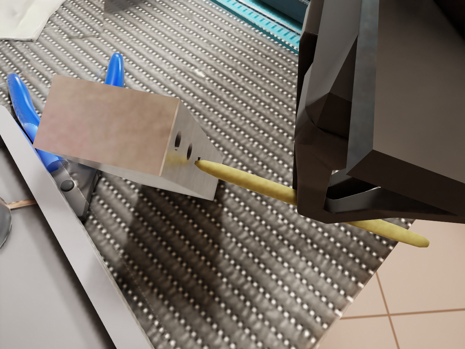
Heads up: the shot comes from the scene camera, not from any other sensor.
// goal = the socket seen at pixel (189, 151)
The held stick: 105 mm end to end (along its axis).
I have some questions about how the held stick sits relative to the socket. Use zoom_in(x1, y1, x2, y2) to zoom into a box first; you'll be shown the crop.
zoom_in(170, 120, 270, 220)
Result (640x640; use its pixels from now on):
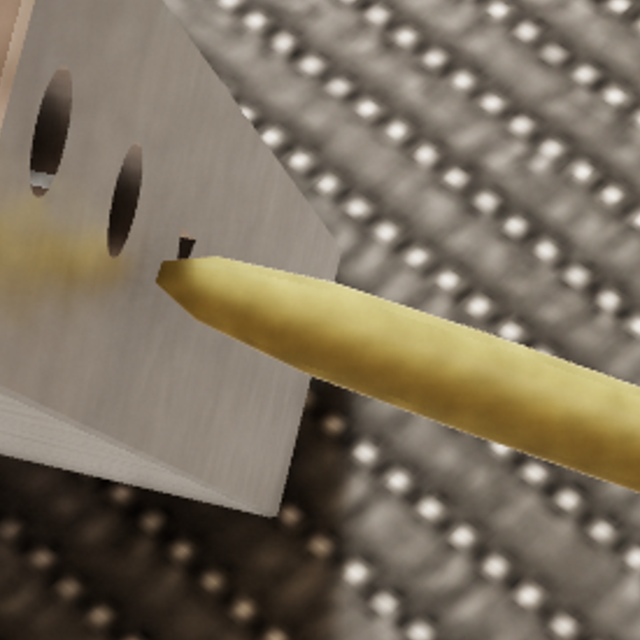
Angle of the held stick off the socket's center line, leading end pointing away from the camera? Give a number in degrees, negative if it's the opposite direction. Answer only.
-14
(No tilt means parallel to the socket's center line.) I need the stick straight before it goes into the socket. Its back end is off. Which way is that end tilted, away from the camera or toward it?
Away from the camera.
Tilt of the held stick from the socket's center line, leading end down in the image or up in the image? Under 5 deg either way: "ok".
up
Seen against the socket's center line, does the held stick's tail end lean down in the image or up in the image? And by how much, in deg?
down, 7 deg
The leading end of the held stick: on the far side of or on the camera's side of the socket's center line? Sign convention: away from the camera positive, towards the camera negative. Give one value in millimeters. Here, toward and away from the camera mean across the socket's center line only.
6.5
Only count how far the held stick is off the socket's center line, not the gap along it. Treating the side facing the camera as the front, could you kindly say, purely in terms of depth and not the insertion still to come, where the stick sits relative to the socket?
Behind it
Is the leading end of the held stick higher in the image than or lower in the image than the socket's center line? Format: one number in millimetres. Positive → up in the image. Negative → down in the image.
-3.8
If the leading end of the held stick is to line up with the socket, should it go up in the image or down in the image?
up
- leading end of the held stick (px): (158, 271)
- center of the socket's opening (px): (125, 200)
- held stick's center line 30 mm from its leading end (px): (606, 428)
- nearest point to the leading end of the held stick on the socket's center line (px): (146, 204)
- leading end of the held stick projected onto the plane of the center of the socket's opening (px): (139, 267)
